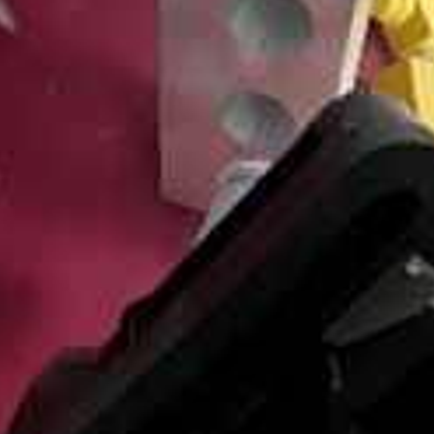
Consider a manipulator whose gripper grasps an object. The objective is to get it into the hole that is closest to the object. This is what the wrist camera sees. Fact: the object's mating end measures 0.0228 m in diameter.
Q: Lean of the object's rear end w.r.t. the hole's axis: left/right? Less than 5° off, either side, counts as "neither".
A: neither
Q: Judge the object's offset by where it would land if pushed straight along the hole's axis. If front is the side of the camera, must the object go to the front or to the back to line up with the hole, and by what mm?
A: To the back, 7.8 mm.
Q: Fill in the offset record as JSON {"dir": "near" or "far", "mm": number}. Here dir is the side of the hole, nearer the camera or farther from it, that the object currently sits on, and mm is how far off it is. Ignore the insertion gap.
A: {"dir": "near", "mm": 7.8}
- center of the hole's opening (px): (256, 121)
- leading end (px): (265, 188)
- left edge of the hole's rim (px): (217, 104)
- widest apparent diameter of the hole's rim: 84 px
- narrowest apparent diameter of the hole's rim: 53 px
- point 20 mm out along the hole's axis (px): (233, 174)
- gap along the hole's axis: 25.6 mm
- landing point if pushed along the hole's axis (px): (294, 117)
